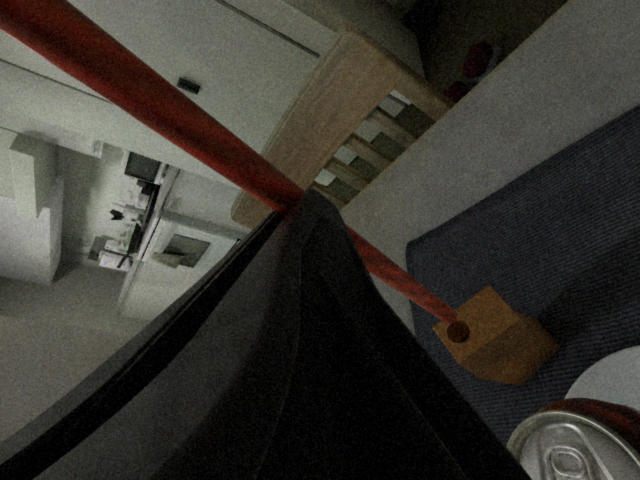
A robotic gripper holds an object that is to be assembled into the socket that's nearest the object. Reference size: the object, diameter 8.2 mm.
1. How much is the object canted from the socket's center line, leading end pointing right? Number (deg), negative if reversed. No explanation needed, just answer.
-1
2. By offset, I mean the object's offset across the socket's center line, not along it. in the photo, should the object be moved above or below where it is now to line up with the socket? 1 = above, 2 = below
1
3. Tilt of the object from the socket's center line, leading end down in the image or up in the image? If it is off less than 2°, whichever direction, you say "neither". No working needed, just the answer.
up
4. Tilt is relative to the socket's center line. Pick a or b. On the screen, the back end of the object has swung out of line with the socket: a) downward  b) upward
a
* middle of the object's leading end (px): (449, 316)
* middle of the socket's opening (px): (458, 331)
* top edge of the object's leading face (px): (447, 308)
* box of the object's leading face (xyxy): [441, 308, 457, 323]
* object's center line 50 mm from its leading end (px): (419, 294)
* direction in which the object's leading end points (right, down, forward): [0.53, 0.35, 0.78]
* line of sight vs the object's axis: 18°
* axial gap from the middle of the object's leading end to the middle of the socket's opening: 37 mm
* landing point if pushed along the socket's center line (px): (467, 333)
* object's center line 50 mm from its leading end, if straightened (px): (415, 284)
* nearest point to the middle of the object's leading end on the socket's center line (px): (438, 314)
